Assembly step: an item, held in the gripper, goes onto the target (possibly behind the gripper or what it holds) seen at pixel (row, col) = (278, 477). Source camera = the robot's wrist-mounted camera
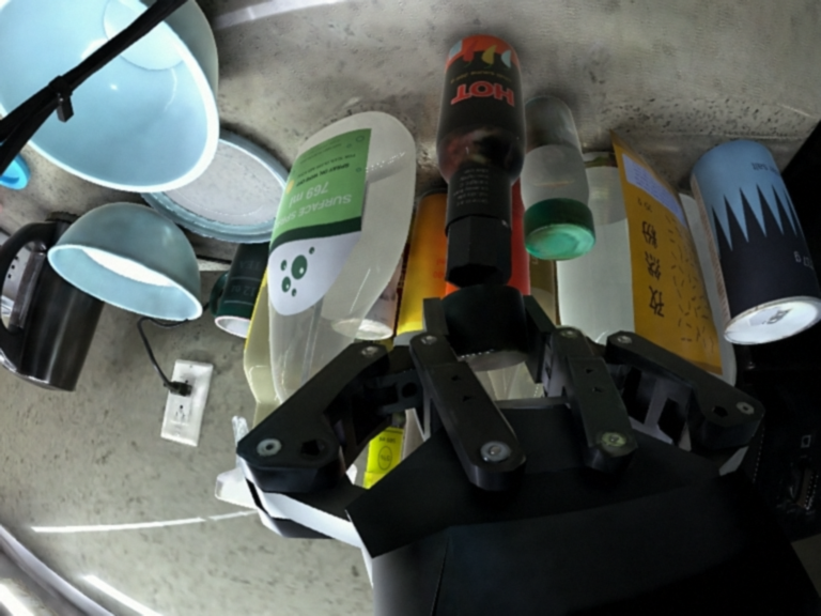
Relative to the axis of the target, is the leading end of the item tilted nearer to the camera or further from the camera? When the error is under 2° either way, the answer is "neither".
neither
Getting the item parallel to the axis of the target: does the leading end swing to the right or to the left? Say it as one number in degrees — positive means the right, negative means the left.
9
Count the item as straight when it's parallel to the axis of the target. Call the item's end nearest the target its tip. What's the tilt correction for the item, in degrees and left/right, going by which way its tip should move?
9° right
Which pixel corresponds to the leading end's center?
x=480, y=301
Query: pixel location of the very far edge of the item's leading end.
x=479, y=315
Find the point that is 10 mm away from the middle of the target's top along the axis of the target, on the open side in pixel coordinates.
x=476, y=300
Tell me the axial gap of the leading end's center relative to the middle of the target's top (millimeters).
11.1
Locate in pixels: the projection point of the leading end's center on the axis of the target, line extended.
x=476, y=302
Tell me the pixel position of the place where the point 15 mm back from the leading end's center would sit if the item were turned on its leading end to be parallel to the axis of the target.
x=479, y=336
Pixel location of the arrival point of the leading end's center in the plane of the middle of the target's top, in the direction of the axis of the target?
x=481, y=276
